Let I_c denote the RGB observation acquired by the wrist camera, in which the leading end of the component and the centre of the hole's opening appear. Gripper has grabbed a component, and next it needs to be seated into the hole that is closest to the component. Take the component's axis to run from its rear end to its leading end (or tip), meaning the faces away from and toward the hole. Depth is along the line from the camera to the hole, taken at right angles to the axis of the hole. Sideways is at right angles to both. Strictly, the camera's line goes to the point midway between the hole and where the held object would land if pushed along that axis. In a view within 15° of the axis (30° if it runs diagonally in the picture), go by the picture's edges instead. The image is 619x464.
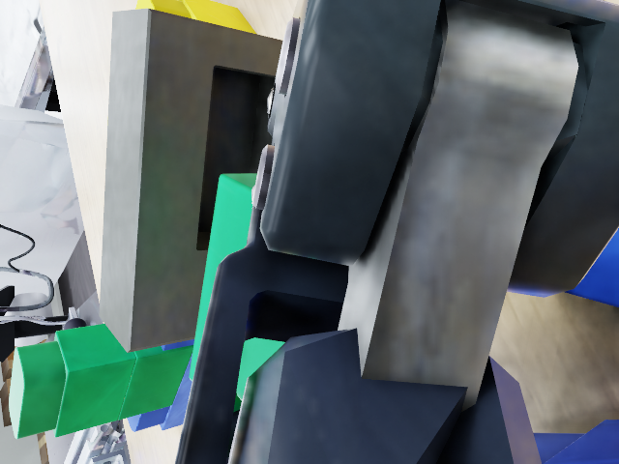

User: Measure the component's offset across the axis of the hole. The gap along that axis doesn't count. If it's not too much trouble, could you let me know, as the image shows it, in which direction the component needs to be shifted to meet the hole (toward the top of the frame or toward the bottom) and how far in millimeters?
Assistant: Toward the top of the frame, 32.1 mm
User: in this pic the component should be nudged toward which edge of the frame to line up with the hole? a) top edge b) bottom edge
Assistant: a
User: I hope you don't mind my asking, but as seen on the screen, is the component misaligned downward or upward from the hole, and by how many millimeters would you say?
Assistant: Downward, 32.1 mm
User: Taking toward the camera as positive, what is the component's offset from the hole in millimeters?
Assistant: 5.4 mm
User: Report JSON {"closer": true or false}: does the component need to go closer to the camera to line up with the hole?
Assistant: {"closer": false}
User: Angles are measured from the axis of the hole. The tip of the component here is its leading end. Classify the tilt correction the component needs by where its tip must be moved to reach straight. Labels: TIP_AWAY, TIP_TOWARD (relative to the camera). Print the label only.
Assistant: TIP_AWAY
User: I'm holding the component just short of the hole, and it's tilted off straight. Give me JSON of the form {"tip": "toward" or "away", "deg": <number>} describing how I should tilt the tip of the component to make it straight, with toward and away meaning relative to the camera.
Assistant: {"tip": "away", "deg": 8.2}
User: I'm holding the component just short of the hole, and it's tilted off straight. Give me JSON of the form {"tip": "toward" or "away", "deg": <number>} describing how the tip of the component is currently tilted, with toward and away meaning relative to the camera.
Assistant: {"tip": "toward", "deg": 8.2}
